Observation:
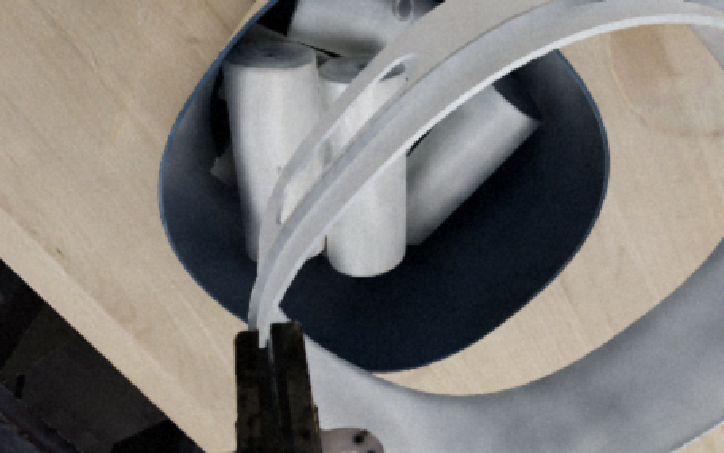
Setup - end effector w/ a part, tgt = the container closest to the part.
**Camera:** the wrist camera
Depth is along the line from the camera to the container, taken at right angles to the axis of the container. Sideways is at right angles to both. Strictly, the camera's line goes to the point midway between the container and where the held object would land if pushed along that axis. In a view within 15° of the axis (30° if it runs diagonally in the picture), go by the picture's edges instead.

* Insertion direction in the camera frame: [-0.01, -0.50, 0.87]
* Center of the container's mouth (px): [380, 200]
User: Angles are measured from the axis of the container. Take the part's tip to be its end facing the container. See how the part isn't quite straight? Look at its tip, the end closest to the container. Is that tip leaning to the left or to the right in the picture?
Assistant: Left
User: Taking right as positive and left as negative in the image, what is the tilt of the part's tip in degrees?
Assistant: -2.4°
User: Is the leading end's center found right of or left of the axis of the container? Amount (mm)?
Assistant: Right, 30.2 mm
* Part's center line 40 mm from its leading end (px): [570, 334]
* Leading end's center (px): [506, 232]
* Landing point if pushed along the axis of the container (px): [480, 187]
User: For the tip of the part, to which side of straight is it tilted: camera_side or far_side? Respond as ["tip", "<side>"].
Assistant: ["tip", "camera_side"]
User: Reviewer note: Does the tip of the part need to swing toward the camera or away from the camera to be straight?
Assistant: The tip needs to swing 8.9° away from the camera.
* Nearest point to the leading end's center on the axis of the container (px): [391, 246]
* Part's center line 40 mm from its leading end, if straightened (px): [556, 317]
